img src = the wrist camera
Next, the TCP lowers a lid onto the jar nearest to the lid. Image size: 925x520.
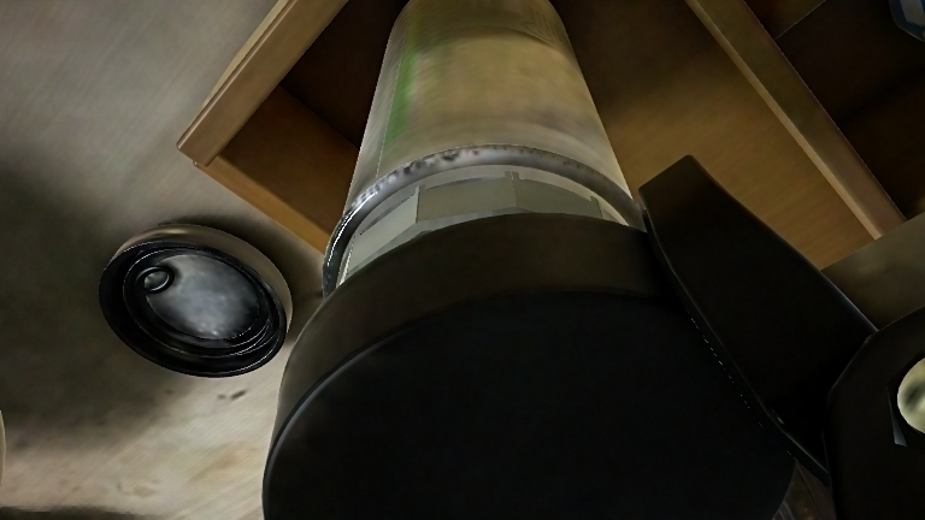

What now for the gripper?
Swing the lid's rear end 5.7° left and 5.1° farther from the camera, pivoting on its leading end. Move the lid 2 mm left and 5 mm farther from the camera. Then slide it straight on.
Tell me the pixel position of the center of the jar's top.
(494, 347)
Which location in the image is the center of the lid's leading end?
(516, 415)
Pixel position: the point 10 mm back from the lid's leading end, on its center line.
(533, 491)
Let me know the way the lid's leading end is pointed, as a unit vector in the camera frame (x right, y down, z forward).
[-0.09, -0.52, 0.85]
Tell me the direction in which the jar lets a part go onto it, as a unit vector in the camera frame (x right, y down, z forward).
[0.00, -0.60, 0.80]
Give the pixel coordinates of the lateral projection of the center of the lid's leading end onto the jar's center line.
(499, 445)
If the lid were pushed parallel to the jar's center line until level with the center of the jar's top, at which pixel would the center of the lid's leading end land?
(508, 318)
